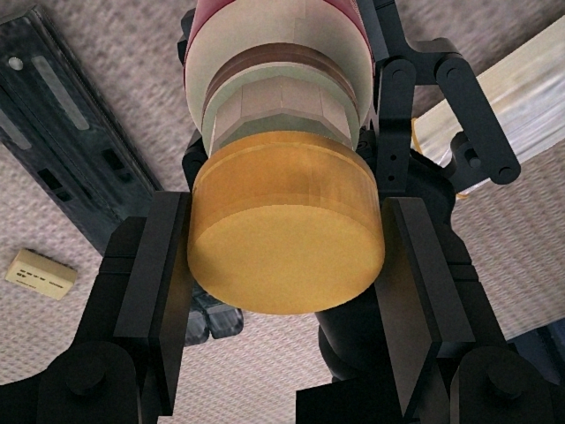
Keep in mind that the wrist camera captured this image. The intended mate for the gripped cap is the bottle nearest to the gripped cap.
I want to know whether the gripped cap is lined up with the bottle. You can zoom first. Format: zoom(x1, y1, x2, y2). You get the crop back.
zoom(110, 10, 440, 340)
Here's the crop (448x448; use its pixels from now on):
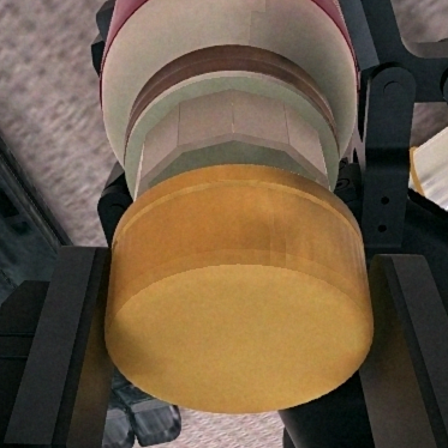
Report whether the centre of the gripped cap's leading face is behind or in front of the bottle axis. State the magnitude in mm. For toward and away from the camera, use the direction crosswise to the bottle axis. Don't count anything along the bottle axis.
behind, 1.6 mm
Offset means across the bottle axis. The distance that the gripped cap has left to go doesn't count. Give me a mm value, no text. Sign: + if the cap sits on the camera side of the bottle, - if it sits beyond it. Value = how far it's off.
-1.6
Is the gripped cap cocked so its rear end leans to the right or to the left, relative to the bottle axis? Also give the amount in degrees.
left, 1°
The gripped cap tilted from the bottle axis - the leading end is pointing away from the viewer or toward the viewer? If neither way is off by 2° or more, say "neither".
toward
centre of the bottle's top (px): (233, 220)
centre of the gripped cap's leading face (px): (237, 258)
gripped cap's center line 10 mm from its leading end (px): (238, 307)
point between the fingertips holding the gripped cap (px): (240, 319)
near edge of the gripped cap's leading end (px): (233, 163)
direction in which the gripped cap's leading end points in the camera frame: [-0.01, -0.76, 0.65]
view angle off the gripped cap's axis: 48°
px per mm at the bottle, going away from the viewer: 4.7
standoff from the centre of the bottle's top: 7.7 mm
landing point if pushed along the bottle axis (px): (236, 227)
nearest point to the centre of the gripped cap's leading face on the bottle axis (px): (234, 250)
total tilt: 7°
